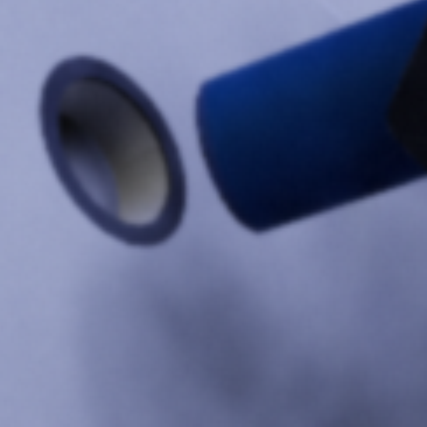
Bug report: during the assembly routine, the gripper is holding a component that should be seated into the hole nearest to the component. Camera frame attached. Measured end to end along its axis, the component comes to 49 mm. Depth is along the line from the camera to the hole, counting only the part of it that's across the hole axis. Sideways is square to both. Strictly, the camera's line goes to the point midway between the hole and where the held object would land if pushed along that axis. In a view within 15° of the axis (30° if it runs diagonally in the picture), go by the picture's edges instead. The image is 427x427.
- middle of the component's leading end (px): x=231, y=157
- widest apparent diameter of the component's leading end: 162 px
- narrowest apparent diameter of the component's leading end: 53 px
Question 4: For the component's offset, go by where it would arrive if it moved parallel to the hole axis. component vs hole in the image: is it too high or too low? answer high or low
low
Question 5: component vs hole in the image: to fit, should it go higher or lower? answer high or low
high
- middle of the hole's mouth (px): x=116, y=150
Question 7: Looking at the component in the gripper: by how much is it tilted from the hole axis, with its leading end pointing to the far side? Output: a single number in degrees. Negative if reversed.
-12
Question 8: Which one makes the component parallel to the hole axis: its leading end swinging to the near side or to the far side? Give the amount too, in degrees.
12 degrees to the far side
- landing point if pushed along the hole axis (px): x=126, y=211
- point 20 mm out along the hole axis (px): x=260, y=71
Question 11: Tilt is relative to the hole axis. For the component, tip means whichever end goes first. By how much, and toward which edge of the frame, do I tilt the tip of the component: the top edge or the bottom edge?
7° toward the bottom edge
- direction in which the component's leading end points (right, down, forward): [-0.89, 0.30, 0.35]
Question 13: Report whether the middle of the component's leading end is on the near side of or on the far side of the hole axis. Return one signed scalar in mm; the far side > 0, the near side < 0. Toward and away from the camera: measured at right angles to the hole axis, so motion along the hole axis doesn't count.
-3.6
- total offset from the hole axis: 7.2 mm
